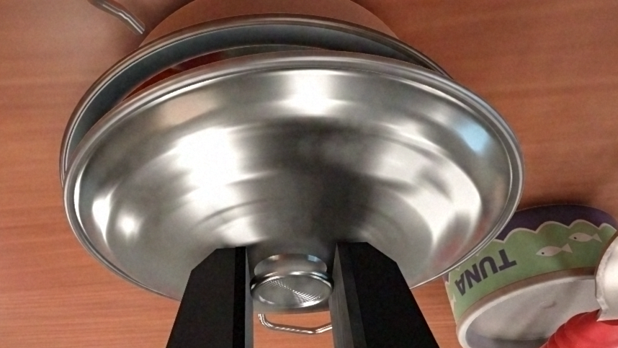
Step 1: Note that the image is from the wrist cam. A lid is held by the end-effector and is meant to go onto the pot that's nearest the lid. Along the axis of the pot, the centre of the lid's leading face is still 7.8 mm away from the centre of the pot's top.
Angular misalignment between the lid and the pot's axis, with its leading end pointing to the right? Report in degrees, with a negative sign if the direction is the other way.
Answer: -1
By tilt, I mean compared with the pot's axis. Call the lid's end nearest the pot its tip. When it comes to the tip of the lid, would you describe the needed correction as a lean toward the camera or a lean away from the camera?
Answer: Away
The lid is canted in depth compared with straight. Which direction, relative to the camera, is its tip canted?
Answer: Toward the camera
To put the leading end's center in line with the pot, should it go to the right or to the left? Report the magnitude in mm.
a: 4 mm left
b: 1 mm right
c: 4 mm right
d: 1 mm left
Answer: a
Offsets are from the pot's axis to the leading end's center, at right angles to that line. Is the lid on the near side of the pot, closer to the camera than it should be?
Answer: Yes
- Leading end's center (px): [287, 221]
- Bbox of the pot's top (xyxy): [57, 17, 487, 309]
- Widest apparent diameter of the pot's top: 430 px
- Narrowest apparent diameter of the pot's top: 292 px
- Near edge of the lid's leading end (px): [287, 44]
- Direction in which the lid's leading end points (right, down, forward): [-0.01, -0.83, 0.56]
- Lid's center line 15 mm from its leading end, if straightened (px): [289, 278]
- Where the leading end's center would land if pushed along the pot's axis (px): [286, 195]
